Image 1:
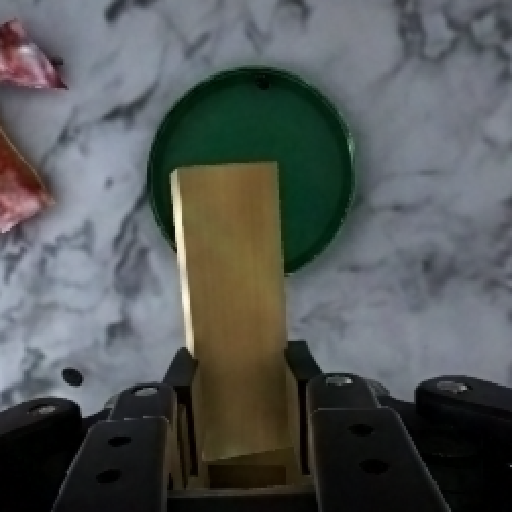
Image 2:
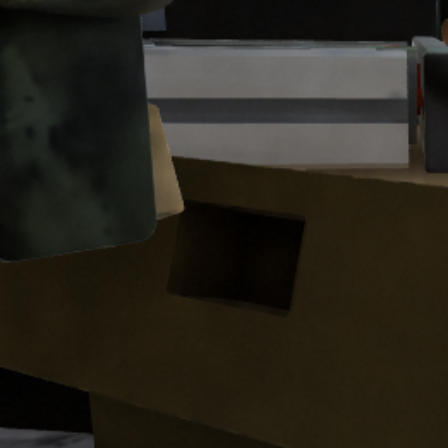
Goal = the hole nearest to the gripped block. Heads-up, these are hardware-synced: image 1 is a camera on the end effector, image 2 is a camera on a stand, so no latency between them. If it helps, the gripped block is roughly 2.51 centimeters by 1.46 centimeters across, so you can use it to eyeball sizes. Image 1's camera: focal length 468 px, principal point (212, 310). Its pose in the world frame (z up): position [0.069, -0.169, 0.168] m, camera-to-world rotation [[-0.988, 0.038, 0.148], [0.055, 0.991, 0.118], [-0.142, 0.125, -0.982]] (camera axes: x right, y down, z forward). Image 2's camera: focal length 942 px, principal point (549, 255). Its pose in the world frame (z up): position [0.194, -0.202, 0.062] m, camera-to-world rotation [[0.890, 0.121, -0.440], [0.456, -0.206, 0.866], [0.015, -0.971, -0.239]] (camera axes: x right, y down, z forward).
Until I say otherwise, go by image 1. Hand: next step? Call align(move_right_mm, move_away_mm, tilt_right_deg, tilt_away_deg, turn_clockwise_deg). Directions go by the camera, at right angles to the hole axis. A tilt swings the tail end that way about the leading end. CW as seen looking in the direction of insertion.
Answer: align(-0.5, 7.8, -1, -14, 20)
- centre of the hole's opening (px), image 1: (244, 483)
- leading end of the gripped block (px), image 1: (242, 442)
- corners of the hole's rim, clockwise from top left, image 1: (207, 464), (285, 465), (286, 504), (200, 501)
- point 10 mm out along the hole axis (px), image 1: (242, 459)
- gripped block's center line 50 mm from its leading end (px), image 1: (229, 268)
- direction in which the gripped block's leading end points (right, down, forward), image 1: [0.08, 0.98, 0.19]
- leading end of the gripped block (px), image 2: (111, 180)
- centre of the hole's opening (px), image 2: (233, 255)
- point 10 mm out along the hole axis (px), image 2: (184, 248)
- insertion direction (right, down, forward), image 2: [0.43, 0.11, 0.90]
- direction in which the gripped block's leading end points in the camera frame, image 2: [0.44, -0.13, 0.89]
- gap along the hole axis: 23.4 mm
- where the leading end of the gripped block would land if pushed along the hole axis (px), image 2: (235, 207)
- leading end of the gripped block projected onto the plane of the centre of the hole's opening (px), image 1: (247, 502)
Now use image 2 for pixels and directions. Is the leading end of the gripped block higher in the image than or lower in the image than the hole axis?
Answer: higher
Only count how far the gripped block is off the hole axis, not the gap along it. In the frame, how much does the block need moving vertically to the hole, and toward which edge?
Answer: 7.6 mm, toward the bottom edge
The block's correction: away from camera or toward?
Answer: Toward the camera.
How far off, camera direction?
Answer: 1.6 mm too far from the camera.
